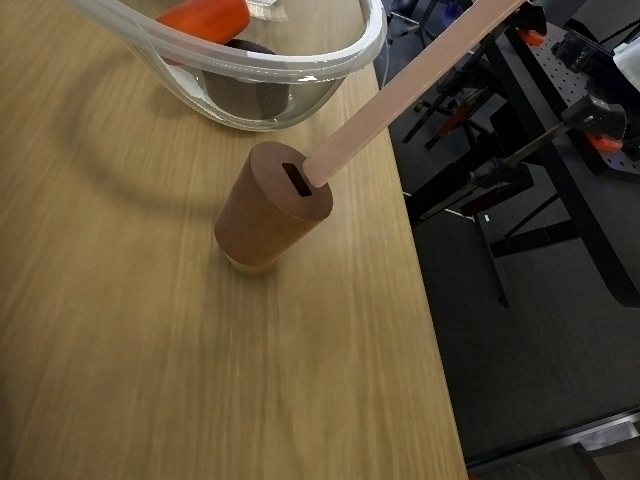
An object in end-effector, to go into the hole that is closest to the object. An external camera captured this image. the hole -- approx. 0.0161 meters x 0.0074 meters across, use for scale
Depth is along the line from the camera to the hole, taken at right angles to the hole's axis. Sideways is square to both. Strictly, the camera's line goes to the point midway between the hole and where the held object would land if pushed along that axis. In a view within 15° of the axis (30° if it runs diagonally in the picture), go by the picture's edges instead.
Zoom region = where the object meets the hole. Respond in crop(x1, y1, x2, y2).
crop(230, 50, 410, 230)
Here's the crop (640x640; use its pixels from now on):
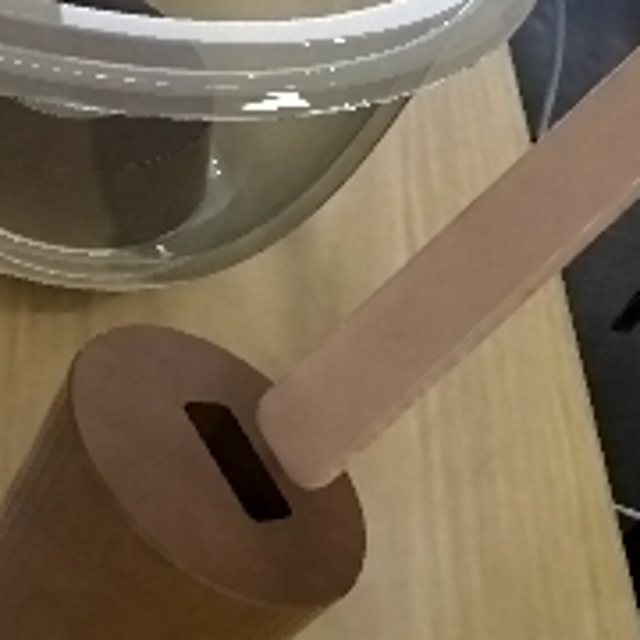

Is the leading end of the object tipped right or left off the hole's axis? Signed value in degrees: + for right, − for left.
-5

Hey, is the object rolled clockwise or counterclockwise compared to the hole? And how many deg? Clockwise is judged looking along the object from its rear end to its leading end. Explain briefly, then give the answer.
Across its leading end, its midline runs from (254, 415) to (303, 496)
Matched to the hole, that would run from (255, 415) to (303, 496)
So it's rolled about 2° counterclockwise
Answer: 2° counterclockwise

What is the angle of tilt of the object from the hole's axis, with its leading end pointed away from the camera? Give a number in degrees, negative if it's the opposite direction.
-8
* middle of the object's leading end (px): (279, 455)
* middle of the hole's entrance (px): (238, 460)
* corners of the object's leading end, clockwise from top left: (246, 413), (261, 416), (310, 496), (297, 496)
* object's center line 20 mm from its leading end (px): (421, 323)
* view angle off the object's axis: 67°
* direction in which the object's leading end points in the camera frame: [-0.71, 0.47, 0.52]
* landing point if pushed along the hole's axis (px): (260, 477)
